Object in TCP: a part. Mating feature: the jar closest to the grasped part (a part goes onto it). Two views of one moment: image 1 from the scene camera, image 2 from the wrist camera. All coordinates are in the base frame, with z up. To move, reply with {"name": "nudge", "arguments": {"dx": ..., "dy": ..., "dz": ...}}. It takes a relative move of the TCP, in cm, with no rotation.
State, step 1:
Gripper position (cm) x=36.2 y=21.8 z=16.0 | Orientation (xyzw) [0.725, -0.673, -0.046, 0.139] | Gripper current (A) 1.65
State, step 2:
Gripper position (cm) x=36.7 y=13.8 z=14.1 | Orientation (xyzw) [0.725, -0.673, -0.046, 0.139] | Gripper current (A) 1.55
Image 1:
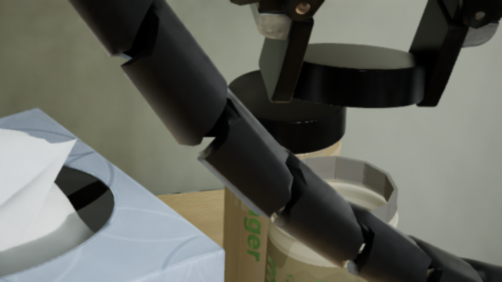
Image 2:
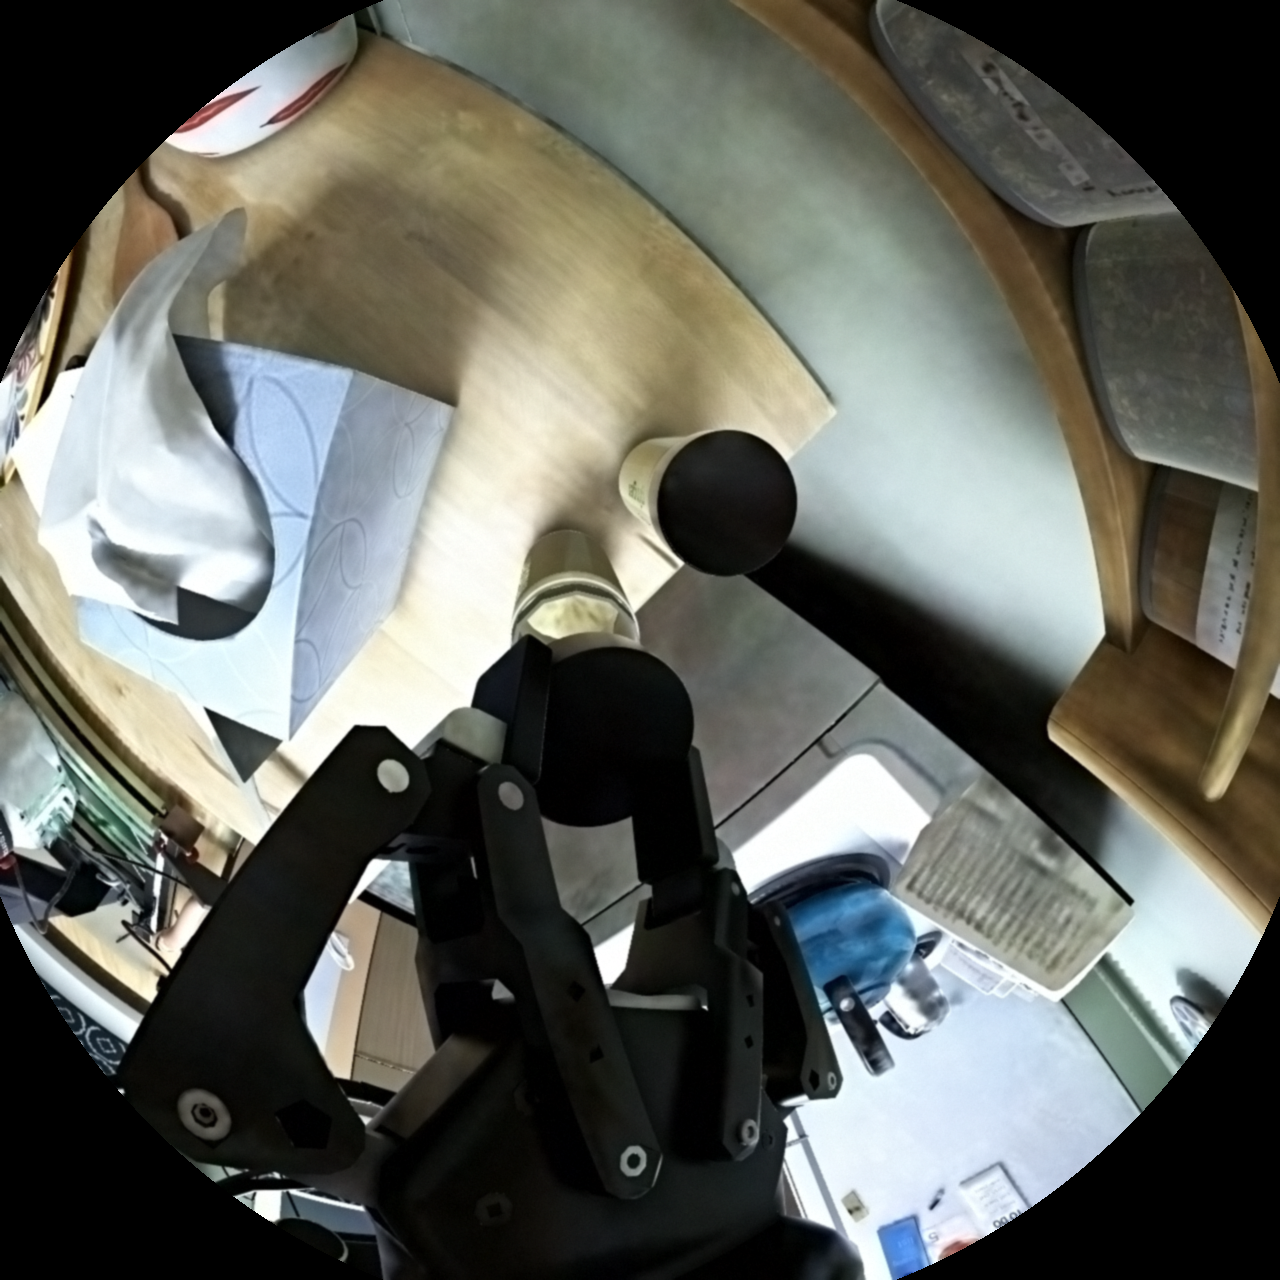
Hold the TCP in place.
{"name": "nudge", "arguments": {"dx": 0.0, "dy": 0.0, "dz": 0.0}}
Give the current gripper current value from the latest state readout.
1.55 A
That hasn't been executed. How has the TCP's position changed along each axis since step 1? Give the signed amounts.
x=0.5 y=-8.0 z=-1.9
